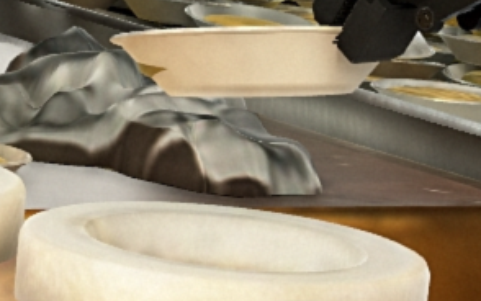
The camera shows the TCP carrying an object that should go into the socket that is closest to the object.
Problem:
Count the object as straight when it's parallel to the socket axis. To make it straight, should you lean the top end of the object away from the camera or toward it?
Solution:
toward
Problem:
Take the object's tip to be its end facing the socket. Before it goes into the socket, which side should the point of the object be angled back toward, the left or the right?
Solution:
It should be angled back toward the left.
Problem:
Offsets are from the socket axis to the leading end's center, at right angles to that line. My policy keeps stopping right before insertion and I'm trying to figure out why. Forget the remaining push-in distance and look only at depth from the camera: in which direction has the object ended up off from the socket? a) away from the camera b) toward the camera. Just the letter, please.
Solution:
a
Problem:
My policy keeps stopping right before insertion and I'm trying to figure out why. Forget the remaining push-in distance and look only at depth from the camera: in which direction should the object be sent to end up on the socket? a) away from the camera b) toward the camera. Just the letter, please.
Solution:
b
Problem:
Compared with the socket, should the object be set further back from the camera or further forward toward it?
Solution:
Further forward
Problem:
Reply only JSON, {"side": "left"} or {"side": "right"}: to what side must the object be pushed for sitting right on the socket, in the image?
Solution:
{"side": "left"}
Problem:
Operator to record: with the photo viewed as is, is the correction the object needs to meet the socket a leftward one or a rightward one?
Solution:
Leftward
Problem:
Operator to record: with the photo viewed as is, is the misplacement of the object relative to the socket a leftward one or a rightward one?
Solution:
Rightward
